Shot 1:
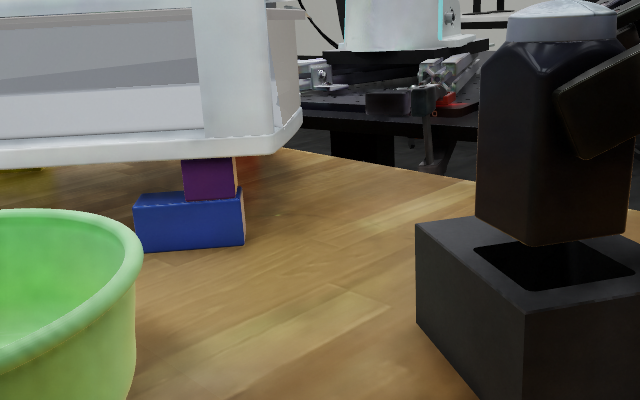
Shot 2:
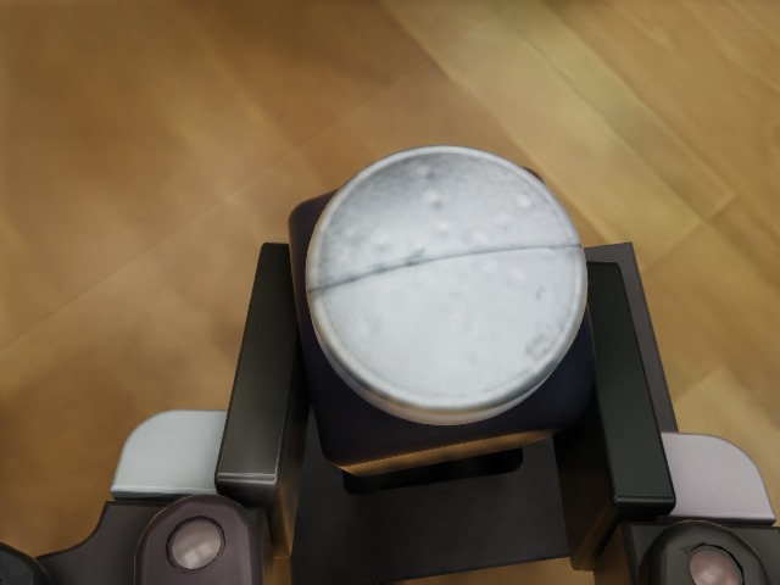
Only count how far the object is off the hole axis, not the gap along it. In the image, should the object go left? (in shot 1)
No
